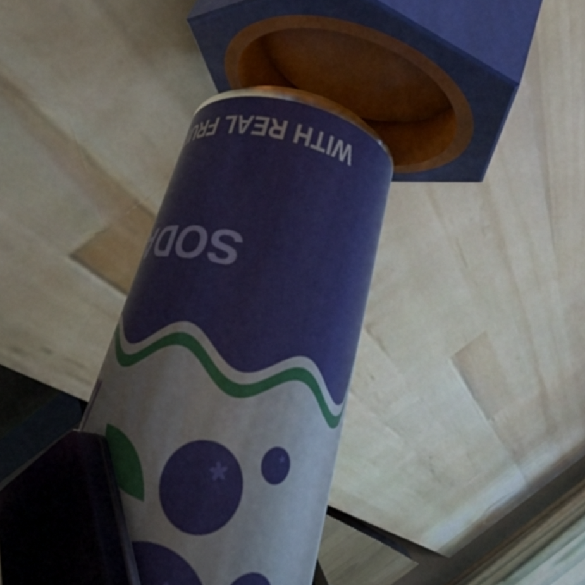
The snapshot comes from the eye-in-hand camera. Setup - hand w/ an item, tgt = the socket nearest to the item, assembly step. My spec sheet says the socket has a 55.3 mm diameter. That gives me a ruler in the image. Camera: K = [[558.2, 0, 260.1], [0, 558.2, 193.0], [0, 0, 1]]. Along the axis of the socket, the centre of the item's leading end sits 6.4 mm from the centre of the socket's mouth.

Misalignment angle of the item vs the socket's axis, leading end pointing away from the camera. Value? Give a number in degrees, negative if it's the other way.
3

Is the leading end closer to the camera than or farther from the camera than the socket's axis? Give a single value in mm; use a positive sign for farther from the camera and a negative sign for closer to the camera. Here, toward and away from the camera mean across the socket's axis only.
11

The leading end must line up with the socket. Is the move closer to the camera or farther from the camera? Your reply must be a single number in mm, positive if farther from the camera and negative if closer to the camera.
-11

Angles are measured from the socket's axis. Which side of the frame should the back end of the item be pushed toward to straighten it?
Left

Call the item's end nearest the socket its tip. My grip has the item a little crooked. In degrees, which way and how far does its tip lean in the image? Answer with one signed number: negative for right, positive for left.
6°

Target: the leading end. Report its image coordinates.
[294, 135]

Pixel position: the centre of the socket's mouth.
[341, 106]

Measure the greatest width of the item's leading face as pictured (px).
174 px

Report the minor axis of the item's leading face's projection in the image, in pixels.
85 px

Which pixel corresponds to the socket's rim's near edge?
[372, 41]

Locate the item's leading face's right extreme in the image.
[377, 160]

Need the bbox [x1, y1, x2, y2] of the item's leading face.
[212, 83, 381, 177]

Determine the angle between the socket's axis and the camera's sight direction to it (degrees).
59°

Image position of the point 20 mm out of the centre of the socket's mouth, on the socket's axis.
[314, 176]

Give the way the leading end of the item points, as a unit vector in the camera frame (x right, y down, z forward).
[0.26, -0.89, 0.38]

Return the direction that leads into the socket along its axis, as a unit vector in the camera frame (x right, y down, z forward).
[0.37, -0.87, 0.34]

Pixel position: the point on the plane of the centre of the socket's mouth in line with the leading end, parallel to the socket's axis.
[303, 115]
